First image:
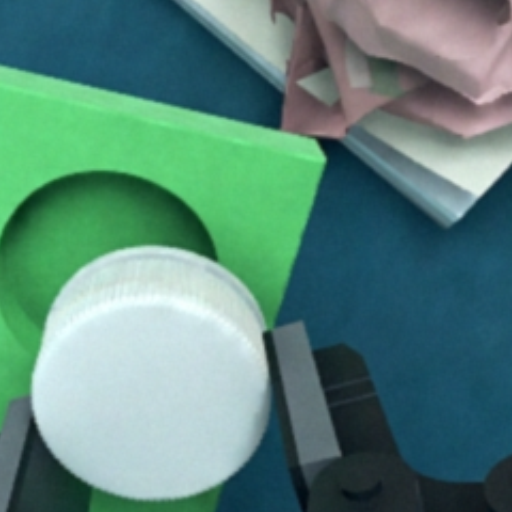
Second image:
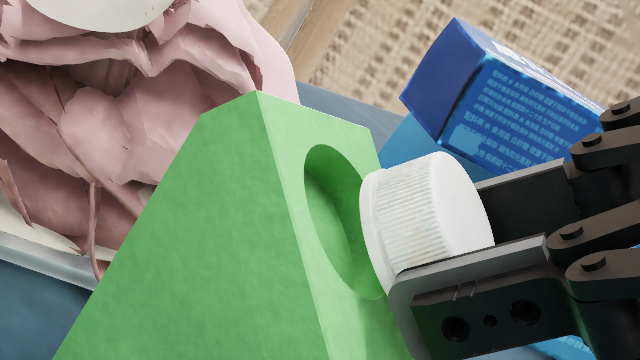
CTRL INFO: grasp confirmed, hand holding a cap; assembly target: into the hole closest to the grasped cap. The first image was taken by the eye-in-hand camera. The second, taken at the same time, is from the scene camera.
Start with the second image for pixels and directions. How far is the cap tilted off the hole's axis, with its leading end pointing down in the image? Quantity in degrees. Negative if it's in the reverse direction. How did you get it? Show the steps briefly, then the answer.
Leading end at (397, 247)
10 mm back along its center line: (434, 234)
If it were straight, that would be at (433, 233)
The difference has a component of 1.6 px down in the image
At about 4.24 px/mm, that's 1.6 / 4.24 = 0.4 mm
Its back end leans asin(0.4 / 10) = 2° that way, so its leading end points up in the image
Answer: -2
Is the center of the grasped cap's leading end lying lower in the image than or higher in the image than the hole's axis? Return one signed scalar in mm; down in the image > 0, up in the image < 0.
+9.9
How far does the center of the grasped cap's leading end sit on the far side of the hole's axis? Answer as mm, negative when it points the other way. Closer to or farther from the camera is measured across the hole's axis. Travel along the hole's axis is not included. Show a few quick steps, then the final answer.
The second image: leading end at (397, 247), hole at (348, 221)
The first image: leading end at (154, 349), hole at (105, 282)
Let g be the gap along the axis, d the offset away from the second image's camera, and s the offset downward in the second image
s ≈ 9.9 mm
In the second image it looks 8.5 mm out along the axis: 0.92 g + 0.39 d - 0.01 s = 8.5
In the first image it looks 11.1 mm across the axis (right is positive): 0.96 d + 0.27 s = 11.1
Solving: g = 5.6 mm, d = 8.8 mm
Answer: +8.8
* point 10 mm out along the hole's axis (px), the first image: (98, 304)
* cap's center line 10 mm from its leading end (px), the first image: (152, 379)
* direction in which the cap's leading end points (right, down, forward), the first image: [0.08, -0.42, 0.91]
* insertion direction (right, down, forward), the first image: [0.09, -0.38, 0.92]
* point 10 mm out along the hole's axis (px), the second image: (385, 206)
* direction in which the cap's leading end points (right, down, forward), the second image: [-0.86, 0.32, 0.39]
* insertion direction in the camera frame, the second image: [-0.85, 0.35, 0.40]
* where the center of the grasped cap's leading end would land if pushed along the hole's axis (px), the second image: (377, 254)
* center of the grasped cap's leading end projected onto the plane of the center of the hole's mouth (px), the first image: (156, 335)
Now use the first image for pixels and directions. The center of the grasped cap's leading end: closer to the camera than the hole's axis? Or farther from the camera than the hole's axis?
farther
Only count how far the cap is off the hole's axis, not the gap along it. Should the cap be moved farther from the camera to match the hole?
No
